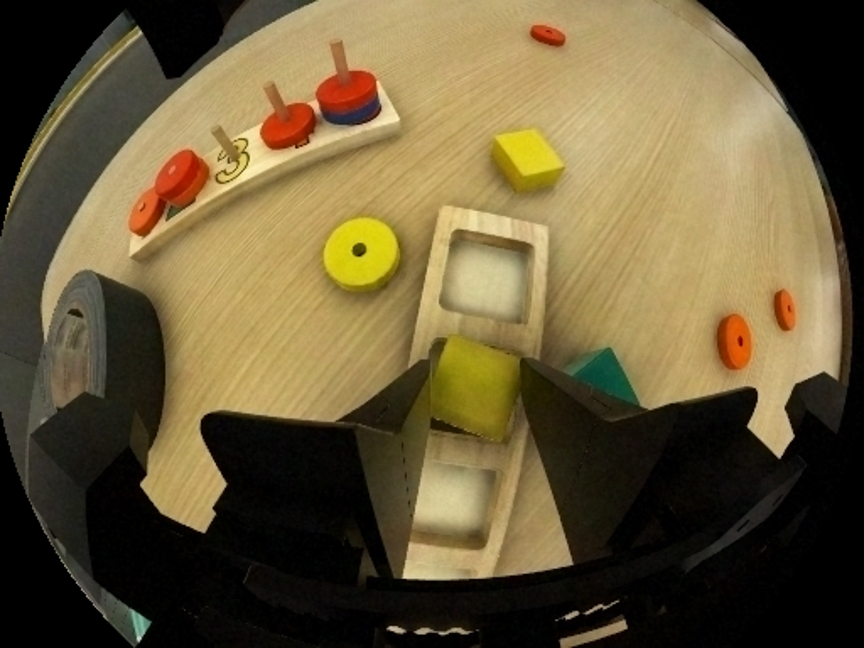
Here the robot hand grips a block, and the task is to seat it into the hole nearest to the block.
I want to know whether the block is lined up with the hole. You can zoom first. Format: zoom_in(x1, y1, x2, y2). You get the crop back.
zoom_in(370, 300, 590, 520)
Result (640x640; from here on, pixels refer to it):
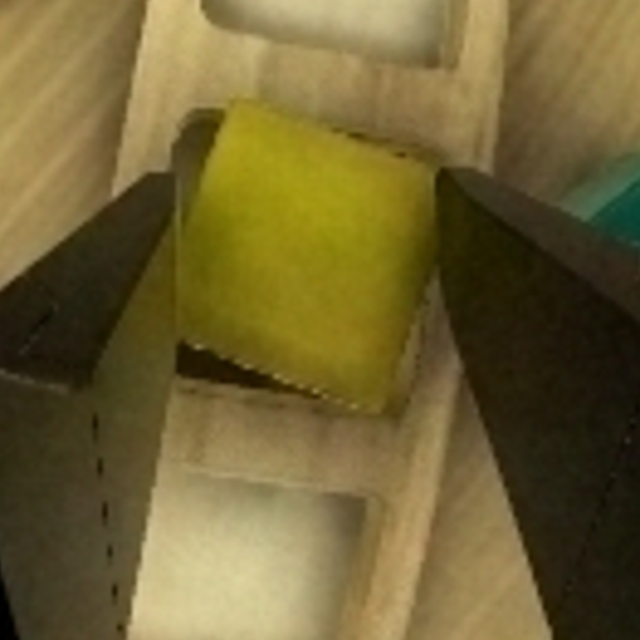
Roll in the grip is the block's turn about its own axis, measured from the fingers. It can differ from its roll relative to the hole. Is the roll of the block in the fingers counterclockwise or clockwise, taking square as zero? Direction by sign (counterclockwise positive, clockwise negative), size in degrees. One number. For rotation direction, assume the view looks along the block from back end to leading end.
-22.4
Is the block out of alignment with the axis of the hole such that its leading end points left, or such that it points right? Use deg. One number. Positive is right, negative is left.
1.4
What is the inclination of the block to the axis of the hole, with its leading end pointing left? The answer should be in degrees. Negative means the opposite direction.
-1.4
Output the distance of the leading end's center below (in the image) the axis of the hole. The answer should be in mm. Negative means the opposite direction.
-0.7
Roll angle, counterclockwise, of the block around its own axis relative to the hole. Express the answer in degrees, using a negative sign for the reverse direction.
-11.6
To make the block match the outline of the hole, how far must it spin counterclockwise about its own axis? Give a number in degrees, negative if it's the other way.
11.6
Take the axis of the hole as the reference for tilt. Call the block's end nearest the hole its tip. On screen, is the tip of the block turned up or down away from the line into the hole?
down
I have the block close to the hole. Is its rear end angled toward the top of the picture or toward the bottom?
Top
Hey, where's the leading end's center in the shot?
(298, 261)
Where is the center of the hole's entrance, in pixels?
(295, 265)
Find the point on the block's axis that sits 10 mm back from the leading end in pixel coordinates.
(306, 251)
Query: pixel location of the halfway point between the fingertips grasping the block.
(298, 210)
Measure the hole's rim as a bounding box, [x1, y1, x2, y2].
[128, 101, 451, 423]
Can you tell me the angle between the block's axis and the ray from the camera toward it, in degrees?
9.2 degrees
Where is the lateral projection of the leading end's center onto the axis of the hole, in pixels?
(298, 266)
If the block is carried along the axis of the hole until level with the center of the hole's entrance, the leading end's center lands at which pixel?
(295, 260)
